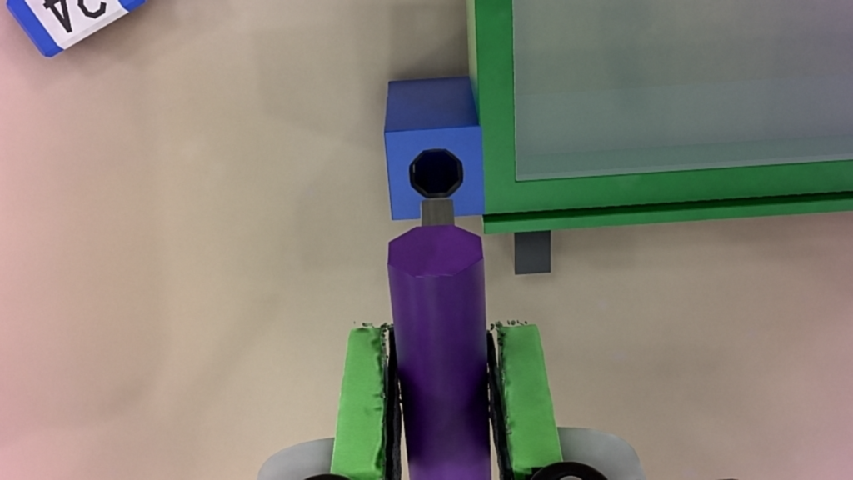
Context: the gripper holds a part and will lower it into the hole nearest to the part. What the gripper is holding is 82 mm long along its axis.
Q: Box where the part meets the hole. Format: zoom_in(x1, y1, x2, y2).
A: zoom_in(310, 80, 530, 300)
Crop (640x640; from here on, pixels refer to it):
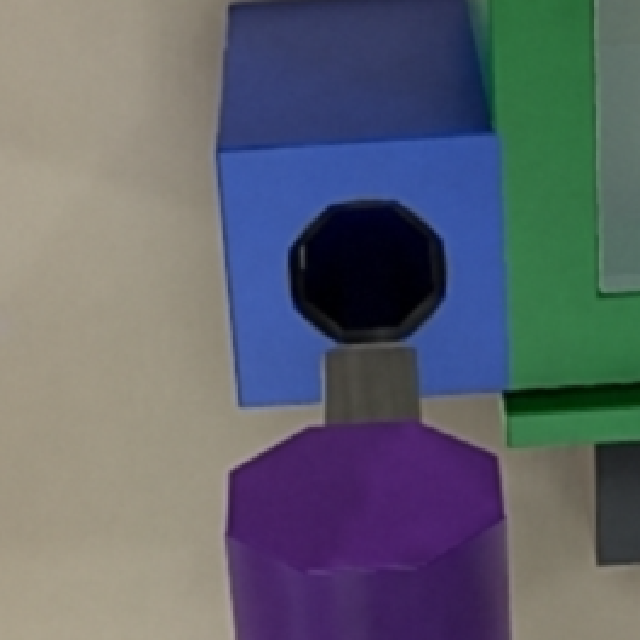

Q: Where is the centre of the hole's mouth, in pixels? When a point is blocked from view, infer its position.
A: (367, 274)

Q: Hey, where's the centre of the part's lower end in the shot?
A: (370, 373)

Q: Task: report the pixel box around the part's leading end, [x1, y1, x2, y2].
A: [327, 335, 413, 411]

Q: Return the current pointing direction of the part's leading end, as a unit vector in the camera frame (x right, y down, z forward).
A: [-0.01, -0.52, 0.86]

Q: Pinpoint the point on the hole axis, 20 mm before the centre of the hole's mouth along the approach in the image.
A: (372, 357)

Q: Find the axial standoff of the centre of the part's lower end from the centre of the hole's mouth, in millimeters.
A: 34.9

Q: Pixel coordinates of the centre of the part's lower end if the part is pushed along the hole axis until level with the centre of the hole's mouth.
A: (362, 224)

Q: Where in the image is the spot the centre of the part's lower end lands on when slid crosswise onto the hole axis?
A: (377, 428)

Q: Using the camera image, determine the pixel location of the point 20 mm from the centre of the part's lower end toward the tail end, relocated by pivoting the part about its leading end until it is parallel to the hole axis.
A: (377, 480)

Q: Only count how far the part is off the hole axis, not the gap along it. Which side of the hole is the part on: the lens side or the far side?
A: the lens side

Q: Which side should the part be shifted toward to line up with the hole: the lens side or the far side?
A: the far side

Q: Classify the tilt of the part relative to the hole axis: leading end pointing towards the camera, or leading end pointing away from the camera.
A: Towards

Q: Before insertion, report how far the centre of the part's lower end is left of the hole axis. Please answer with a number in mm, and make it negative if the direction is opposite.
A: 0.3
